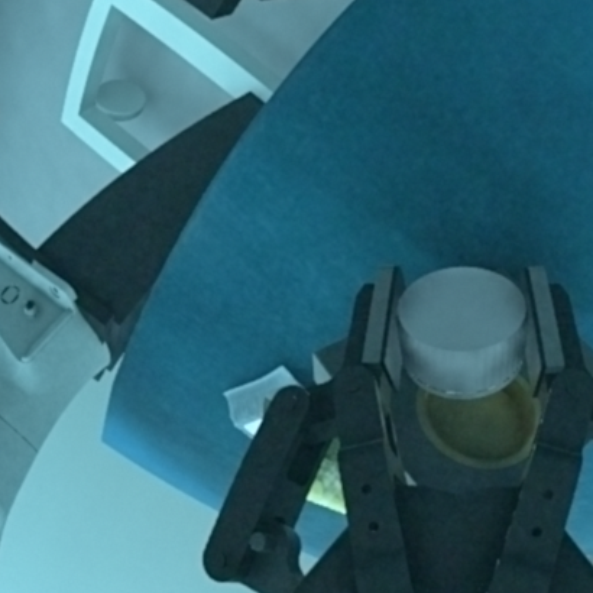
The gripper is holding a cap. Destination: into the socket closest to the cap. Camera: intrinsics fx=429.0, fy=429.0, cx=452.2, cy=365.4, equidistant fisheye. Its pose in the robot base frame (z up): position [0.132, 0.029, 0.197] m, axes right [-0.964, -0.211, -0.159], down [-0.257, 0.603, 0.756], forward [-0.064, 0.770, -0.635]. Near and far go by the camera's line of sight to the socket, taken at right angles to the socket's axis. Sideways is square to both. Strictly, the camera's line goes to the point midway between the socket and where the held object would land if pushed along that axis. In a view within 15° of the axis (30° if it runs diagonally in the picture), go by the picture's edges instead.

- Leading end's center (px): [463, 351]
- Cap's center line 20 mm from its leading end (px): [461, 307]
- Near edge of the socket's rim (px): [462, 455]
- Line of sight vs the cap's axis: 43°
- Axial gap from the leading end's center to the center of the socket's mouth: 3.41 cm
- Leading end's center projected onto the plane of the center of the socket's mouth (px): [443, 404]
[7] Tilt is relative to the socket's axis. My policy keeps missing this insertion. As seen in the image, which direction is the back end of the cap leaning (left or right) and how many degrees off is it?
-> Left, 14 degrees
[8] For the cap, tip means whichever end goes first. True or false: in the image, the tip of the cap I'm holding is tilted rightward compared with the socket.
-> True
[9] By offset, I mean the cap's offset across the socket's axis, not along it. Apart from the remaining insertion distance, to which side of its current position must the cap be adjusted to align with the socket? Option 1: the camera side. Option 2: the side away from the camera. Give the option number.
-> 2
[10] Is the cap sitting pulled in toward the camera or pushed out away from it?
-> Pulled in toward the camera, 6.0 mm.
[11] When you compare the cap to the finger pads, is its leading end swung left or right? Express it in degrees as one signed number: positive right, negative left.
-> -1
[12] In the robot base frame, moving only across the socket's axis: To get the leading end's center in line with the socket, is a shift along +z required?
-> No
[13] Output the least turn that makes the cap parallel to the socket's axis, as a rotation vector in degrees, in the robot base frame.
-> [-1, 0, -15]
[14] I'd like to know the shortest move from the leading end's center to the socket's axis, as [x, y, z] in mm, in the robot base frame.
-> [-15.7, 0.0, -3.0]
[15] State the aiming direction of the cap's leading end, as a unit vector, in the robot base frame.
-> [-0.25, 0.97, 0.01]
